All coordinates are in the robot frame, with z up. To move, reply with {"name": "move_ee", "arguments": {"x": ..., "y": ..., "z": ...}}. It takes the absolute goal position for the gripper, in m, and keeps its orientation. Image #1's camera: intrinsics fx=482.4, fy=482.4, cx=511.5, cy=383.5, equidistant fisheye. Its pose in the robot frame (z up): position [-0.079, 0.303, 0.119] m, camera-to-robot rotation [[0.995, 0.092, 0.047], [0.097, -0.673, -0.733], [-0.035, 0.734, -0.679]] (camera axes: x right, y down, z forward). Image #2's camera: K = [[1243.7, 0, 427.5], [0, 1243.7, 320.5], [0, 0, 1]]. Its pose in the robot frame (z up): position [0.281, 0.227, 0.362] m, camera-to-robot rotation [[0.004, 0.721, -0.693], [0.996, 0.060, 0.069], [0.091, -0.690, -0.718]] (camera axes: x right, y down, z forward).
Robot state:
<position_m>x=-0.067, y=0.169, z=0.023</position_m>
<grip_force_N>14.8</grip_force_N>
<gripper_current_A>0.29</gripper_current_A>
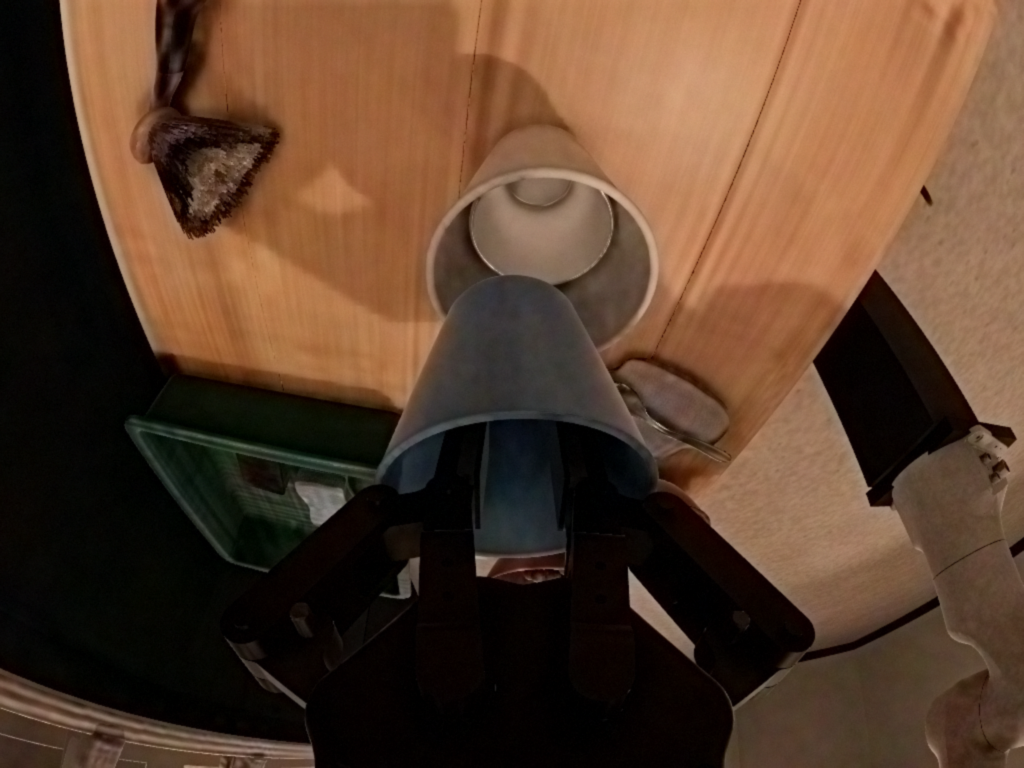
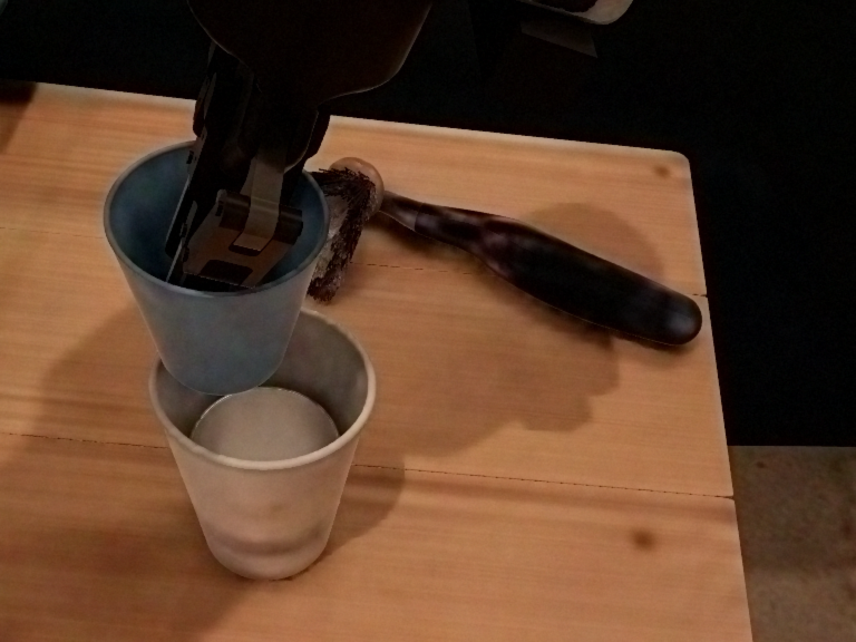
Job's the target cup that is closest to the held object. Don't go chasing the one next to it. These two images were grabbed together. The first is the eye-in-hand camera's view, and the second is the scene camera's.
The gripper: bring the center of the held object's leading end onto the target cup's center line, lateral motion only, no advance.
{"name": "move_ee", "arguments": {"x": -0.057, "y": 0.187, "z": 0.023}}
